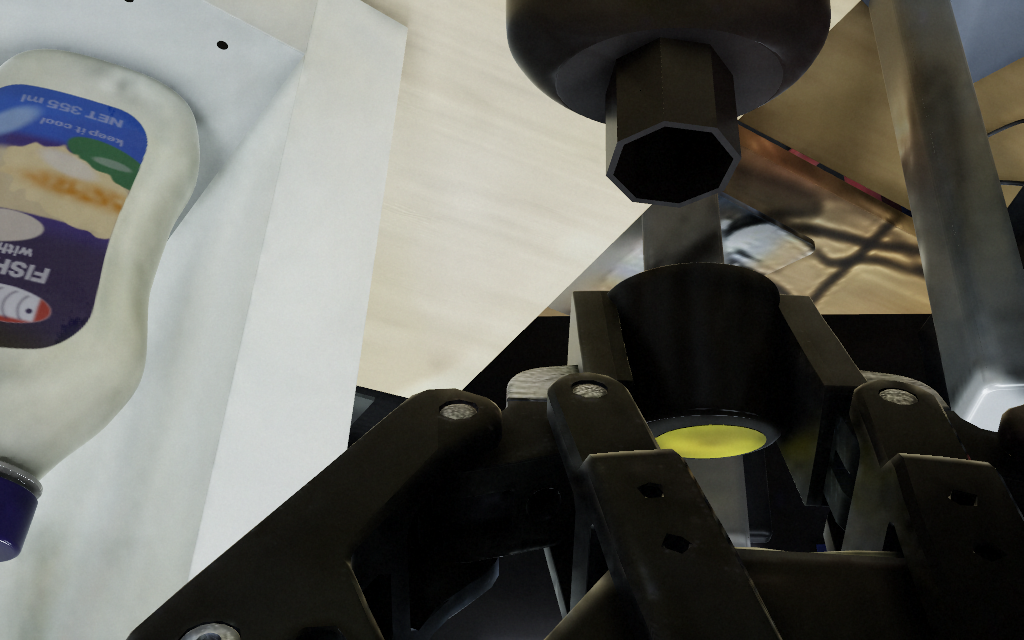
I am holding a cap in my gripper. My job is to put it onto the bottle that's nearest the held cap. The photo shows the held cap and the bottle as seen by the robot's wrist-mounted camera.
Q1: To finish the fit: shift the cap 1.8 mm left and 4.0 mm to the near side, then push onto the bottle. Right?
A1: Not yet. Swing the cap's tail end 7° to the near side, pivoting on its leading end. Then make that move, and push it straight on.
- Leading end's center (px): (689, 302)
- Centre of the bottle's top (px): (672, 166)
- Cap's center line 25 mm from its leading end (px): (698, 432)
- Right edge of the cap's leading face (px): (779, 296)
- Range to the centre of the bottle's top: 18.8 cm
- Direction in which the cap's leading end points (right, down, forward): [0.02, -0.91, 0.42]
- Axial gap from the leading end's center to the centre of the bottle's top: 29.2 mm
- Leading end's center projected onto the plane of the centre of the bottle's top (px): (682, 178)
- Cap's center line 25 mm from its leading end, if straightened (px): (696, 426)
